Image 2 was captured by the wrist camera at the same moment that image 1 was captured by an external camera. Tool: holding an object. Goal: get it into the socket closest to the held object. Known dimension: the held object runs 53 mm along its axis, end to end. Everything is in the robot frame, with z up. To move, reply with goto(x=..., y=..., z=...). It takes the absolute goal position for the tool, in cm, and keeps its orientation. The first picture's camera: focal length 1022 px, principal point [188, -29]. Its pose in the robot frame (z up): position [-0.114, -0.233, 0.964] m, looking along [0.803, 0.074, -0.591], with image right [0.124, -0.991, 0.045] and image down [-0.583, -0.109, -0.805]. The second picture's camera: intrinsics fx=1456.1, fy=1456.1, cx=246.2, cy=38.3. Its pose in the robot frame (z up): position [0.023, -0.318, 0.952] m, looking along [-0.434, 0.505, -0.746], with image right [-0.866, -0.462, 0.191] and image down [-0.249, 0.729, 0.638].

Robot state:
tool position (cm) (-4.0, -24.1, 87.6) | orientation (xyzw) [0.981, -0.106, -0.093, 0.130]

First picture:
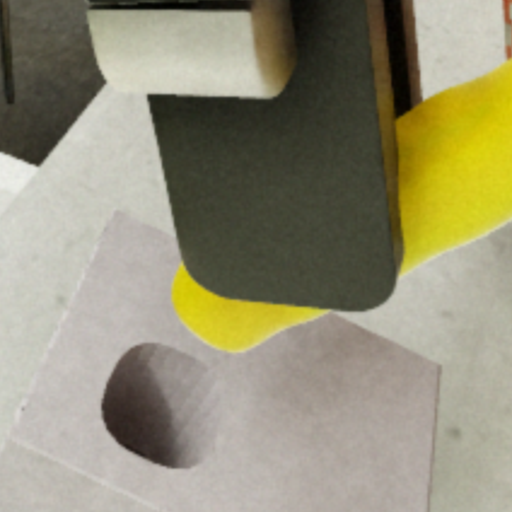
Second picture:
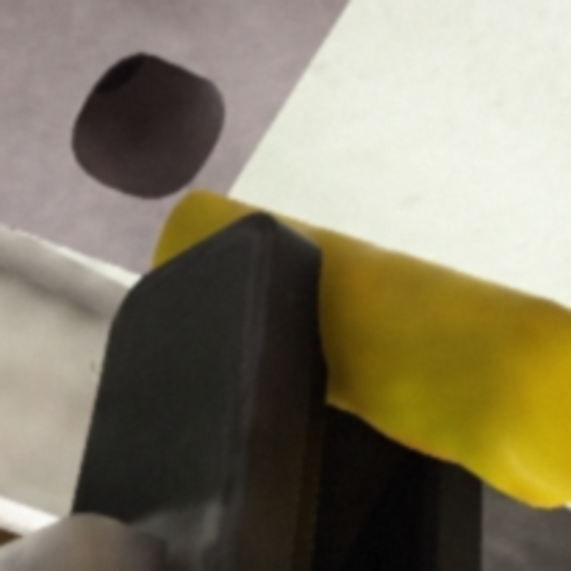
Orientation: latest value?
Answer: [0.981, -0.106, -0.093, 0.130]
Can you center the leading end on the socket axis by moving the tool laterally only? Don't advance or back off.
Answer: goto(x=-4.0, y=-24.4, z=87.5)
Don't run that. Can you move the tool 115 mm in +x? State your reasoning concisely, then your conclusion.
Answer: Now at (-4.0, -24.1, 87.6)
Move by (11.5, 0.0, 0.0)
x: -4.0 + 11.5 = 7.5
y: -24.1 + 0.0 = -24.1
z: 87.6 + 0.0 = 87.6
Answer: goto(x=7.5, y=-24.1, z=87.6)
